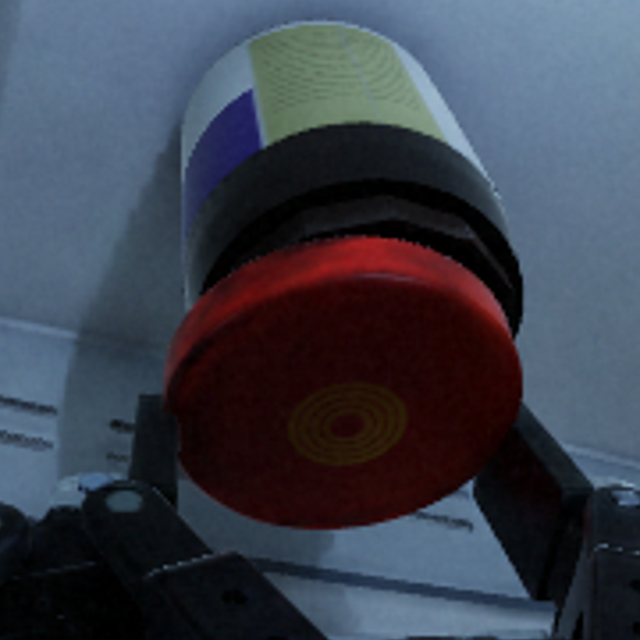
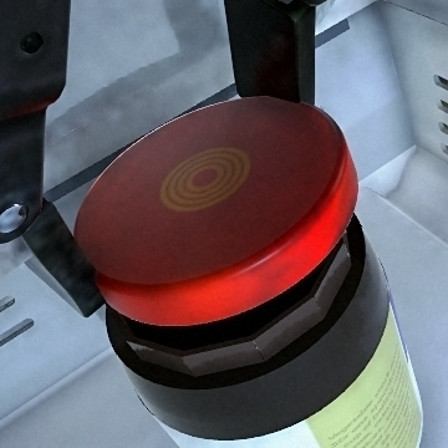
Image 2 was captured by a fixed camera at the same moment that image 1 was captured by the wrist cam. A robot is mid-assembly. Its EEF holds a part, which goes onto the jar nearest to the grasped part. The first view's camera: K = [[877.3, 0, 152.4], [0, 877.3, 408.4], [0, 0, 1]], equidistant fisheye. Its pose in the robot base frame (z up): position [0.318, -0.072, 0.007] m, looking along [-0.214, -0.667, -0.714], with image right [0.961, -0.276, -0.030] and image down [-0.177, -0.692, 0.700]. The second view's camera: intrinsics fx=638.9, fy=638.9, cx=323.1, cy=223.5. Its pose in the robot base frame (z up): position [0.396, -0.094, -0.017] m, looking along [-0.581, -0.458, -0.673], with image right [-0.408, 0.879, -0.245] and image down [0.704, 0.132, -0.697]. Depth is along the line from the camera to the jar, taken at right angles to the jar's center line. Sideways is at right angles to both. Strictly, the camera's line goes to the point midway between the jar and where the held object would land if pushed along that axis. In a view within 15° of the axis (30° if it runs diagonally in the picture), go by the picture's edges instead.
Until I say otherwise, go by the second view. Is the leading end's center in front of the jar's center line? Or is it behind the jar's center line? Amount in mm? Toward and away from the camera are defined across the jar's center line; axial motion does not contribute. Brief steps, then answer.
The second view: leading end at [223, 213], jar at [221, 247]
The first view: leading end at [339, 380], jar at [369, 352]
Let g be the gap along the axis, d the offset away from the second view's camera, and s the offset to the right in the second view
s ≈ 3.9 mm
In the second view it looks 6.7 mm out along the axis: 0.76 g + 0.65 d - 0.01 s = 6.7
In the first view it looks -6.4 mm across the axis (right is positive): -0.69 d - 0.72 s = -6.4
Solving: g = 4.4 mm, d = 5.2 mm
Answer: Behind, 5.2 mm

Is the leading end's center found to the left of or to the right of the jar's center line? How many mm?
Right, 3.9 mm

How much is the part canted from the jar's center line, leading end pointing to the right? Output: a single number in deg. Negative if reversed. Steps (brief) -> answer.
Leading end at [223, 213]
10 mm back along its center line: [206, 181]
If it were straight, that would be at [207, 181]
The difference has a component of 0.9 px to the left
At about 4.59 px/mm, that's 0.9 / 4.59 = 0.2 mm
Its back end leans asin(0.2 / 10) = 1° that way, so its leading end points to the right
Answer: 1

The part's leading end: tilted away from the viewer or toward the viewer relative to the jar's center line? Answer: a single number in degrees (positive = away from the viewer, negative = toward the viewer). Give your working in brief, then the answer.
If it were straight, the part would be seen about 52° from end-on
It's seen about 53° from end-on
Its back end leans 53 - 52 = 1° away from the viewer, so its leading end points toward the viewer
Answer: -1
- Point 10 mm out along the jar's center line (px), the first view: [377, 390]
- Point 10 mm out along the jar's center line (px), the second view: [205, 216]
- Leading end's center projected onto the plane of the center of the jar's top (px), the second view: [230, 227]
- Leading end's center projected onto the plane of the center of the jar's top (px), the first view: [336, 364]

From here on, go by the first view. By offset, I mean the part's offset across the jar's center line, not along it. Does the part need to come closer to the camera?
Yes.

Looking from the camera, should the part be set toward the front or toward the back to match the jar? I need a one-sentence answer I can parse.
It should be set toward the front.
